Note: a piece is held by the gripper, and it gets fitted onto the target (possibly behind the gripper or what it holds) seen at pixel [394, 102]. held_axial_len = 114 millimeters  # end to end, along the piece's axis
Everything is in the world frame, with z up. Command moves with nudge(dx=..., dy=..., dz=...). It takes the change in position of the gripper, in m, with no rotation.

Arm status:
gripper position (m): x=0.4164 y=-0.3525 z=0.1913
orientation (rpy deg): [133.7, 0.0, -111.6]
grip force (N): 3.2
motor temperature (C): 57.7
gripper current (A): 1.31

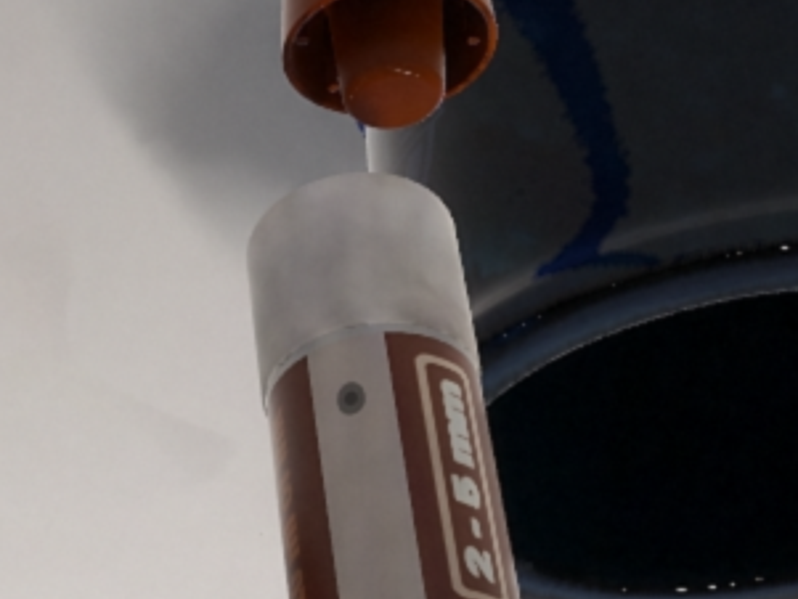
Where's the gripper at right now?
x=0.4164 y=-0.3525 z=0.1913

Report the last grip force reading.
3.2 N
